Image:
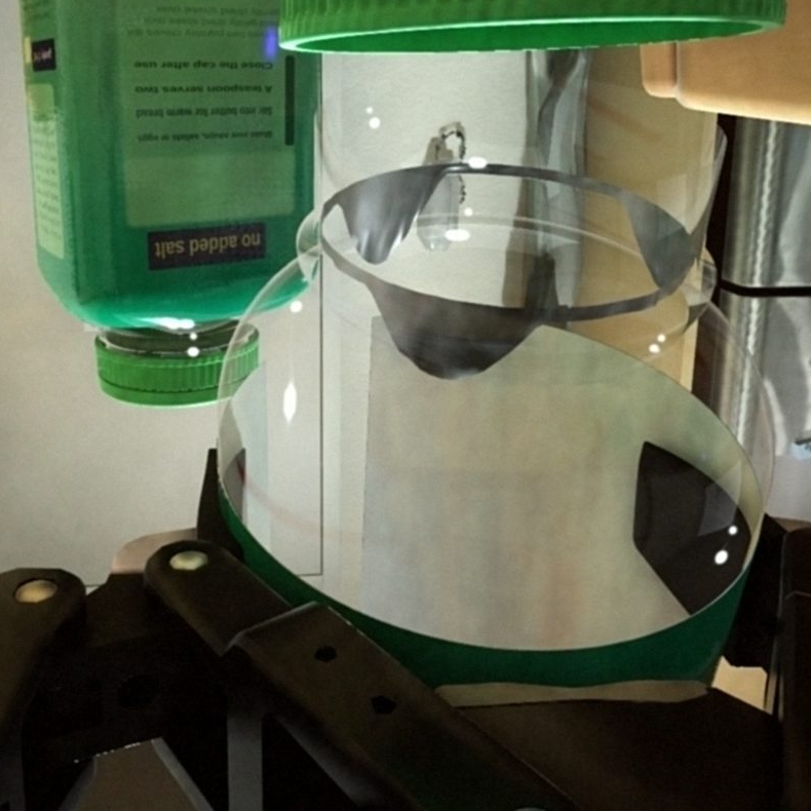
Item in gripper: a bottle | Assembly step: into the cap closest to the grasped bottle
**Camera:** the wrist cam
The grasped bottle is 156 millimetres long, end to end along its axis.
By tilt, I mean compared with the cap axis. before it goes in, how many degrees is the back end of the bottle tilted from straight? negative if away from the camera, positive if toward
-14°
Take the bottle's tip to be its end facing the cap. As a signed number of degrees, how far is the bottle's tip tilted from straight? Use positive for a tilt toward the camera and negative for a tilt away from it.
+14°
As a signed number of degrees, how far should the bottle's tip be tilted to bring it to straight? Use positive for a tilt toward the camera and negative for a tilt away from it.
-14°
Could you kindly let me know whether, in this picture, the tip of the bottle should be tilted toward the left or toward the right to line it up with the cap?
The tip should be tilted toward the left.
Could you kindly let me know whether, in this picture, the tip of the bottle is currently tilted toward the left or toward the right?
The tip is tilted toward the right.
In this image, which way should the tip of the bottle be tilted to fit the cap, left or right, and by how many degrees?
Left, 4 degrees
